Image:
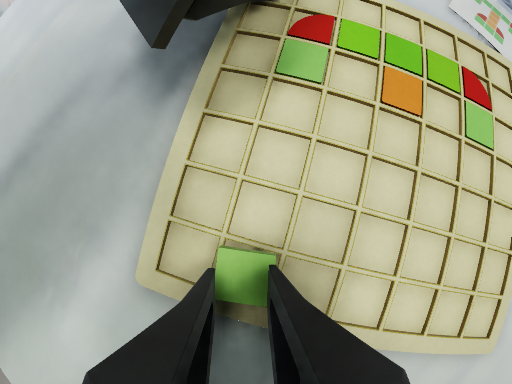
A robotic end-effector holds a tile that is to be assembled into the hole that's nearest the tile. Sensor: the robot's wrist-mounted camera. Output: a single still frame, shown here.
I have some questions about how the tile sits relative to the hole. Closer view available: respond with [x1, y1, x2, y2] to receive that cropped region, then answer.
[180, 210, 320, 350]
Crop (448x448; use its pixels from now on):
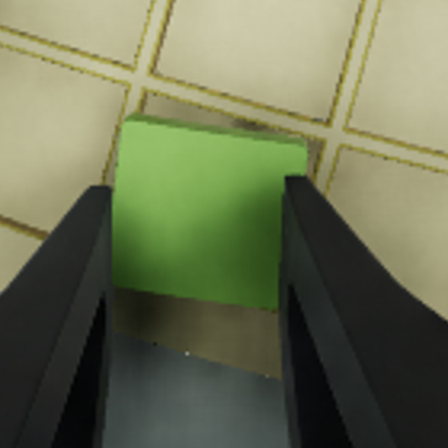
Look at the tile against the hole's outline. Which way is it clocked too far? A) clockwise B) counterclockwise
B
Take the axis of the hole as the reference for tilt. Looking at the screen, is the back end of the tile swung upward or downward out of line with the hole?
downward
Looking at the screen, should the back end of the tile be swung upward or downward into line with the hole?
upward
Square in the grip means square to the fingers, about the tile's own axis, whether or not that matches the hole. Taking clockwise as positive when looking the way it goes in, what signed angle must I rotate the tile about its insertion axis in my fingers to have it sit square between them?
-7°
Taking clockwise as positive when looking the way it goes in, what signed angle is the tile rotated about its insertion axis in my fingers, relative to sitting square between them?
7°
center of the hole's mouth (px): [209, 202]
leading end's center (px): [204, 209]
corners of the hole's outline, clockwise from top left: [145, 91], [323, 142], [273, 308], [99, 256]
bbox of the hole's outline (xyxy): [99, 91, 323, 308]
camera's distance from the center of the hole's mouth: 12.4 cm
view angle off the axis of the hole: 11°
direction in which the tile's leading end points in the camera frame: [0.01, -0.07, 1.00]
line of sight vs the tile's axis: 22°
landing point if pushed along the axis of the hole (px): [207, 203]
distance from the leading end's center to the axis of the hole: 0.3 mm
